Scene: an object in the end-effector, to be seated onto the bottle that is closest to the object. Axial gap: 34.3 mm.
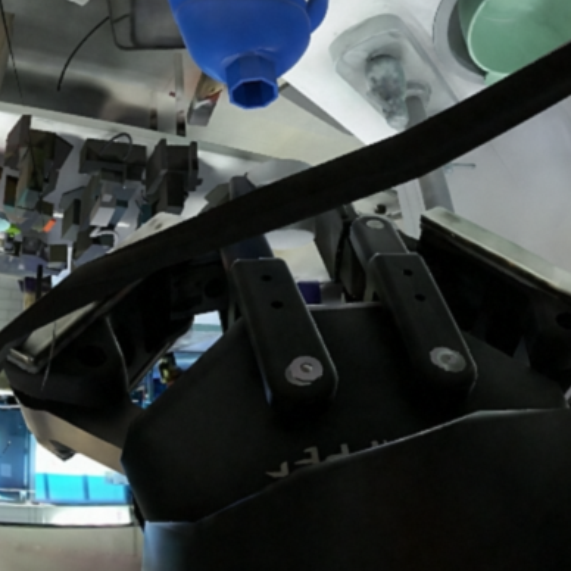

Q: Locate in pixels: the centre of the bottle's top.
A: (253, 94)

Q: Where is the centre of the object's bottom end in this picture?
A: (281, 176)

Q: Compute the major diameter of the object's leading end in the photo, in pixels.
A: 72

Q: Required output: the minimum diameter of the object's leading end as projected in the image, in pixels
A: 34

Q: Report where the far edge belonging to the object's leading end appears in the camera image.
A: (283, 192)

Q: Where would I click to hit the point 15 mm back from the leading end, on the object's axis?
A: (285, 216)

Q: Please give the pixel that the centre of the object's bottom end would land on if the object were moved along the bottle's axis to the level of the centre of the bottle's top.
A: (270, 96)

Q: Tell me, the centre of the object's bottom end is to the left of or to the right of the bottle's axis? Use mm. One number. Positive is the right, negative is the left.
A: 6.0

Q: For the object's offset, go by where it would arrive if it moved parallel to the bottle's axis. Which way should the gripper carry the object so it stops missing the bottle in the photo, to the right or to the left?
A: It should carry it to the left.

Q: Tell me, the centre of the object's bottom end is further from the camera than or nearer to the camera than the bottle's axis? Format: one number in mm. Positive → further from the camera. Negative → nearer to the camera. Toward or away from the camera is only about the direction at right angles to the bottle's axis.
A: 3.2

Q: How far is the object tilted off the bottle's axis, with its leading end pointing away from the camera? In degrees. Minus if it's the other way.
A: 0
